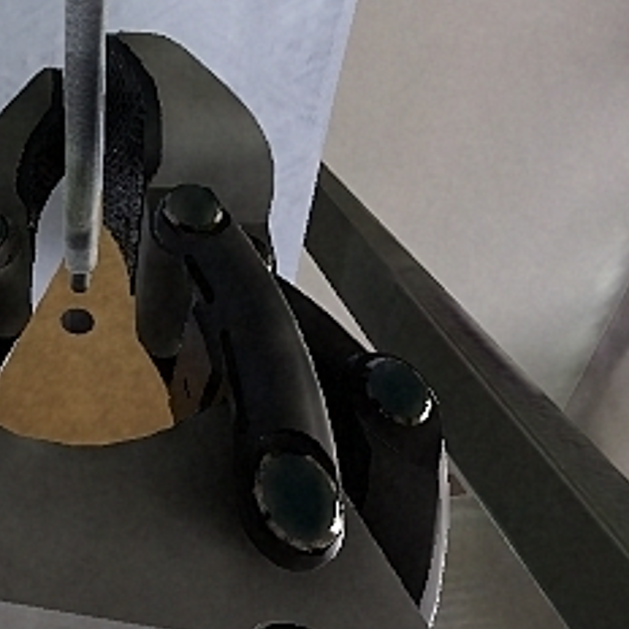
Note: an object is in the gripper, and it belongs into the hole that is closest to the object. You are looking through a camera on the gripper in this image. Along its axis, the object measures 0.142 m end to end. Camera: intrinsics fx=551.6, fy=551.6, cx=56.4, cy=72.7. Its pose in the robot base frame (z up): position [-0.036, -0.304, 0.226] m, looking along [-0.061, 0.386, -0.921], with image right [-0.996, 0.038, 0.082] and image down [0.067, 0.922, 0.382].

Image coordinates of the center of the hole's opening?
(77, 321)
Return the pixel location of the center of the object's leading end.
(79, 284)
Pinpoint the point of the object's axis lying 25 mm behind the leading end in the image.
(81, 226)
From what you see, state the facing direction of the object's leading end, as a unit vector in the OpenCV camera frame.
[0.00, 0.85, 0.52]
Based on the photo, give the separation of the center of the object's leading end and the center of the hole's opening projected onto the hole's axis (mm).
19
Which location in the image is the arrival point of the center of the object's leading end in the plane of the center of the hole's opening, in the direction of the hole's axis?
(76, 330)
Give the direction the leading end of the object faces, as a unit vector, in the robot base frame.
[0.03, 0.99, -0.16]
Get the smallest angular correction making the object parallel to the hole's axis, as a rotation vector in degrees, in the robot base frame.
[9, -1, -3]
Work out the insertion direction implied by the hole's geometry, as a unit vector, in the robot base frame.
[0.08, 1.00, 0.00]
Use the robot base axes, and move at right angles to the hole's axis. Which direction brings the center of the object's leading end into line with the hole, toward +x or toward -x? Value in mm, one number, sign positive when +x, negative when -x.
-1
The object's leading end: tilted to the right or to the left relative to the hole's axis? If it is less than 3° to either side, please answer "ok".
ok
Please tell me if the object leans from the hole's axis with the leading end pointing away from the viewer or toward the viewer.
away
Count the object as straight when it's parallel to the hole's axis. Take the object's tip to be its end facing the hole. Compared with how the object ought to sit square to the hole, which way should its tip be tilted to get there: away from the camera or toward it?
Toward it
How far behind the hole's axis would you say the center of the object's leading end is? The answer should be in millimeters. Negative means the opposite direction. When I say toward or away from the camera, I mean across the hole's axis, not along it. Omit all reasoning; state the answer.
-4
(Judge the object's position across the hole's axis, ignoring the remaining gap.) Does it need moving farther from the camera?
Yes.
